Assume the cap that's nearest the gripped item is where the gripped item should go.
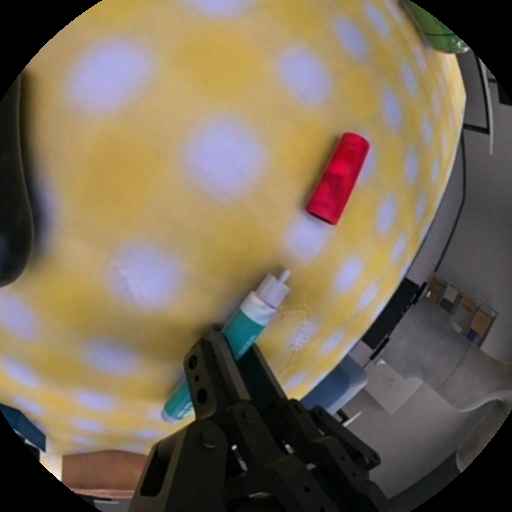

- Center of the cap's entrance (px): [319, 217]
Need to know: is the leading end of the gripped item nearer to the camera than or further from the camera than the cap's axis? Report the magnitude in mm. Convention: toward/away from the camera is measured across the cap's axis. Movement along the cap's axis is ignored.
Unclear from this view: probably between 14.0 mm nearer and 5.0 mm further. I'd look again from closer, or from another side.
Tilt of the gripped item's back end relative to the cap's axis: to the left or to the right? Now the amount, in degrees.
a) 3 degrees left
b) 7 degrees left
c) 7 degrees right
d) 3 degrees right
b
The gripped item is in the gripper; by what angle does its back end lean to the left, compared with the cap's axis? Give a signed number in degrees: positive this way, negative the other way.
7
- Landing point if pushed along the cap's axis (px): [316, 215]
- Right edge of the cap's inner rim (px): [333, 224]
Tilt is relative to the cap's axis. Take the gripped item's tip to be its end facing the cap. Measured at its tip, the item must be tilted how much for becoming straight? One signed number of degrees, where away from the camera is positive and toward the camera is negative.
-13°
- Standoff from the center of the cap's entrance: 27.0 mm
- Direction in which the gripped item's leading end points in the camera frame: [0.59, -0.81, -0.01]
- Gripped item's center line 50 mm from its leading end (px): [227, 350]
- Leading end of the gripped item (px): [289, 268]
